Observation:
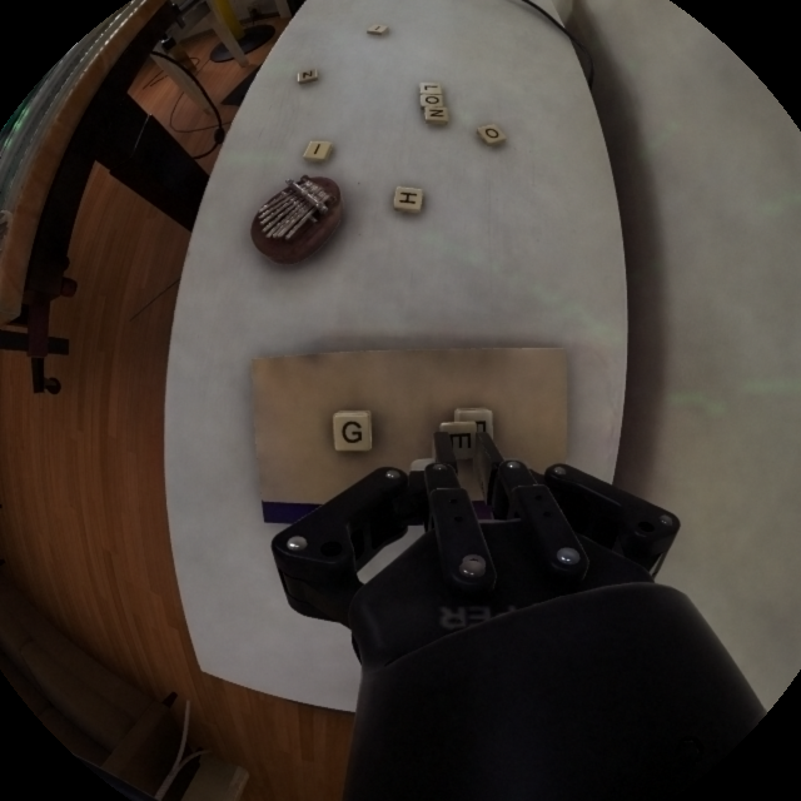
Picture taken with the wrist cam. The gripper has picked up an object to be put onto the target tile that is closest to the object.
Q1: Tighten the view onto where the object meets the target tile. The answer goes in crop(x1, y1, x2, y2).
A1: crop(420, 390, 550, 520)
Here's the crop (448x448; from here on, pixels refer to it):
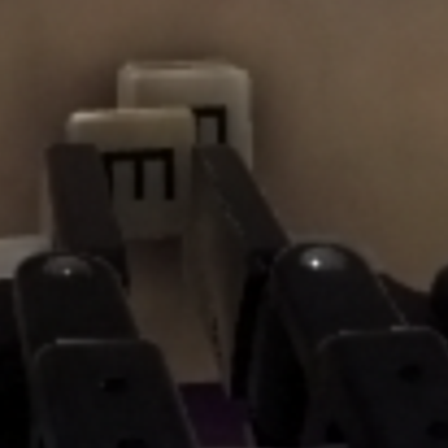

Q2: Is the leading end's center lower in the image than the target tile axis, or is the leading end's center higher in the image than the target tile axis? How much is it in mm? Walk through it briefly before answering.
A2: Leading end at (130,171), target tile at (192,132)
Gap along the axis ≈ 2.4 mm
Pushed straight on, it lands at (128,169)
Its miss has a component of 36.1 px down in the image
Scale that way ≈ 6.36 px/mm
Offset = 36.1 / 6.36 = 5.7 mm
Answer: 5.7 mm lower

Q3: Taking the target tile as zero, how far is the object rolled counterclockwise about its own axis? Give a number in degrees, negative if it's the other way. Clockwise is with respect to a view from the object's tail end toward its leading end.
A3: +1

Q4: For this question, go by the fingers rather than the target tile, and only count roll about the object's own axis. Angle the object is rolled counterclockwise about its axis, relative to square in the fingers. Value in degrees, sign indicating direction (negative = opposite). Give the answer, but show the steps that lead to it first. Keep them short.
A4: Across its leading end, its midline runs from (68,174) to (192,168)
Square in the fingers, that would run from (68,172) to (191,171)
So it's rolled about 3° counterclockwise
Answer: +3

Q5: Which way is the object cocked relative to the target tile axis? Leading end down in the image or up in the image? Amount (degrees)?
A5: Unclear from this view: somewhere between 23° up and 9° down. A closer look or another angle would help.
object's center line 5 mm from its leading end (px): (135,177)
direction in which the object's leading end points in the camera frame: [0.03, -0.04, 1.00]
